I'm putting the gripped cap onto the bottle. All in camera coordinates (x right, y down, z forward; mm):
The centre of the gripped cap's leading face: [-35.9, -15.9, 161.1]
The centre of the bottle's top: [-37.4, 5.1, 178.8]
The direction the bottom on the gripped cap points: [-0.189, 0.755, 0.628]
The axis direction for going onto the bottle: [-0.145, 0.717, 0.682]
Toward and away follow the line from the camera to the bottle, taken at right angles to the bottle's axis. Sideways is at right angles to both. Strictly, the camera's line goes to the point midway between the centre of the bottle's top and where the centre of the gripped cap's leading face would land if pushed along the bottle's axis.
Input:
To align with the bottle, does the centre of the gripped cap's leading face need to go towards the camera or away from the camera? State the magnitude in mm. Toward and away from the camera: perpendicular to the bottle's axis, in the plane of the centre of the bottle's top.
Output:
Towards, 2 mm

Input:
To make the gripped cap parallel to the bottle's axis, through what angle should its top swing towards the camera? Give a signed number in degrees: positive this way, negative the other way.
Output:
3

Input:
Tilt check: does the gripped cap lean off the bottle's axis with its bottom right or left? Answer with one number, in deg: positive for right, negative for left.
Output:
-3
